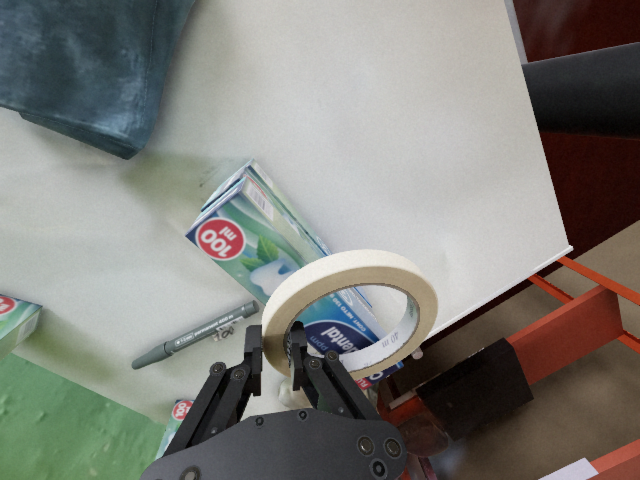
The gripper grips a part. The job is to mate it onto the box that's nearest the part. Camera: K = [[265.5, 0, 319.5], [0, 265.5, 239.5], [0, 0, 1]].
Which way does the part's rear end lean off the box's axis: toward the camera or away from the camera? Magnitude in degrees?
away, 8.6 degrees
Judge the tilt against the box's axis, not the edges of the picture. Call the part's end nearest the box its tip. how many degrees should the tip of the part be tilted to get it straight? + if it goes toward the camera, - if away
-8.6°
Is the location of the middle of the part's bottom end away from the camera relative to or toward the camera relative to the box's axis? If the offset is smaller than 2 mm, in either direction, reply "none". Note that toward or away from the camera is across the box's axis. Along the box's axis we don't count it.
none
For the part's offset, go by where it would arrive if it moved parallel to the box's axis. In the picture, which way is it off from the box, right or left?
right
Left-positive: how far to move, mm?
18.8 mm
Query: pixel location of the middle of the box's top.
(316, 314)
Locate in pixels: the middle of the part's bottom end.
(347, 317)
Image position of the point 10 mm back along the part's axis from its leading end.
(352, 330)
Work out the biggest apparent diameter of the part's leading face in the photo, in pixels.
171 px
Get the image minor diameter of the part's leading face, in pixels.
109 px
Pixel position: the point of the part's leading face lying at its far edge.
(357, 361)
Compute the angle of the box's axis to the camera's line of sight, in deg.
42.2 degrees
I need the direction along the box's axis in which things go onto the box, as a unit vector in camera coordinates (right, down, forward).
[-0.14, -0.43, 0.89]
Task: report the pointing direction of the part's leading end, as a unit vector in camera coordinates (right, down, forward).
[-0.18, -0.55, 0.81]
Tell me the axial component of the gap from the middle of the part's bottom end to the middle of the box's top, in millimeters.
10.4 mm
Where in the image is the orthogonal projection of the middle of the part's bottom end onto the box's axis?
(318, 326)
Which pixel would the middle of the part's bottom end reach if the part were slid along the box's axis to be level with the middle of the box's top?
(344, 306)
